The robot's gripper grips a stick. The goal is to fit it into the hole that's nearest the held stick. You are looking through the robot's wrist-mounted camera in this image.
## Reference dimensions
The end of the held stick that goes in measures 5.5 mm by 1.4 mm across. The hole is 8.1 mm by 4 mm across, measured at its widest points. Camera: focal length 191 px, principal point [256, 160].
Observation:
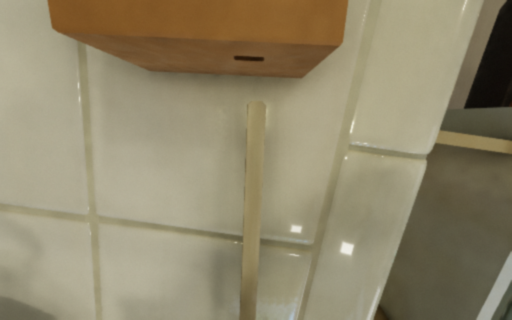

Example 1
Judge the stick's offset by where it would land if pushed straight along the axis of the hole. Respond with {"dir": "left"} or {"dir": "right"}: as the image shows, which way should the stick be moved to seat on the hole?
{"dir": "left"}

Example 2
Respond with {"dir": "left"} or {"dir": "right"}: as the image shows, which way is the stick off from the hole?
{"dir": "right"}

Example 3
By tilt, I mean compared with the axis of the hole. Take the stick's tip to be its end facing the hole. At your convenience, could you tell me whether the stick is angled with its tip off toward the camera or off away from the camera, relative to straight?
Away
